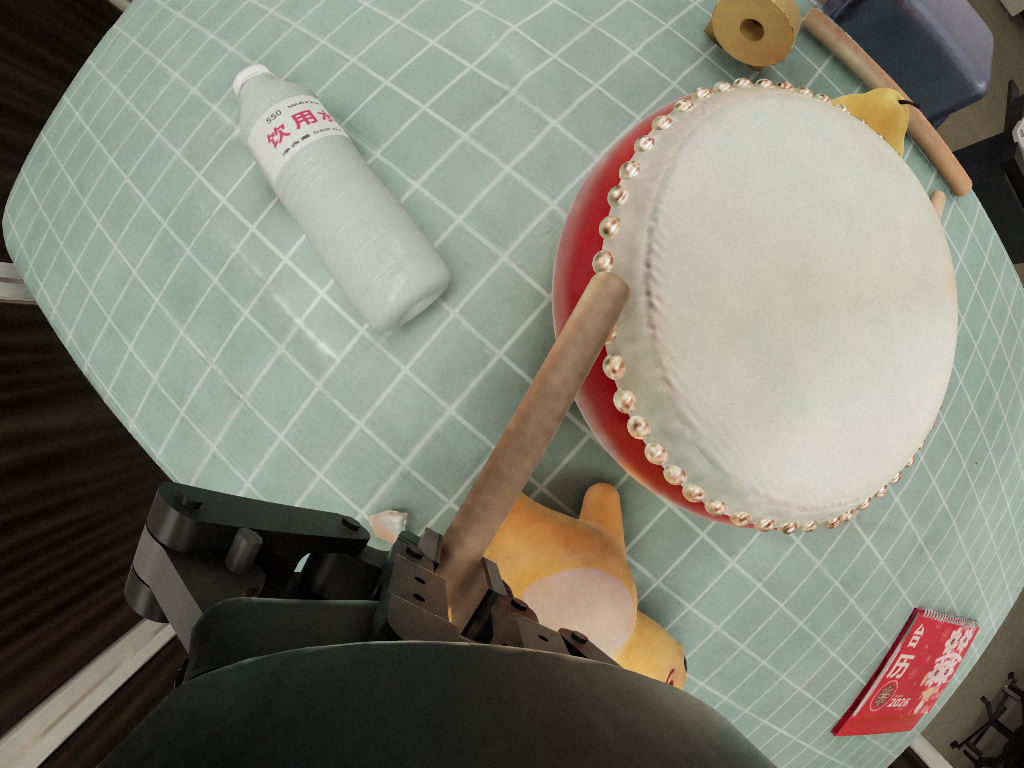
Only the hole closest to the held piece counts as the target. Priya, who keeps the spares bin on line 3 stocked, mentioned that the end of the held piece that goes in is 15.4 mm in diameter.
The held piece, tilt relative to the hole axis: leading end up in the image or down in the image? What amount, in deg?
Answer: 9° up

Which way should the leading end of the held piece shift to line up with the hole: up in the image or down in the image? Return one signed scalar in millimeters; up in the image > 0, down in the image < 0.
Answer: 0.7

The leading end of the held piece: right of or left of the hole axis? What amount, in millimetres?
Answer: 8.4 mm right

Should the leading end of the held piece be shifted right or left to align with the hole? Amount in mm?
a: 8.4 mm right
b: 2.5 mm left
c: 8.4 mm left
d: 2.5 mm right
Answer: c

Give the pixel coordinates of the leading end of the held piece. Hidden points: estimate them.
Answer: x=615, y=279

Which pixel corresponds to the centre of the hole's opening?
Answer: x=752, y=30

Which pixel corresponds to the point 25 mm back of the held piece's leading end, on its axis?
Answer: x=583, y=337

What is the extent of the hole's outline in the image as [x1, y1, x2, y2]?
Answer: [739, 18, 764, 41]

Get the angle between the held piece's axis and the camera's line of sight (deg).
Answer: 68

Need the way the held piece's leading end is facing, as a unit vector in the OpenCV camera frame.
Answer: [0.50, -0.86, 0.07]

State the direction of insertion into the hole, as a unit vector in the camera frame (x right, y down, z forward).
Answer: [0.54, -0.81, 0.23]

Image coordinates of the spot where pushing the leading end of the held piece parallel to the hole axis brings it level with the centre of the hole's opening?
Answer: x=762, y=36

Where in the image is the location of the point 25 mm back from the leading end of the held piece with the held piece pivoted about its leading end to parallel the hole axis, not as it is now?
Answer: x=581, y=332

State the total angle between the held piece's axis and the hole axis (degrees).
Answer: 10
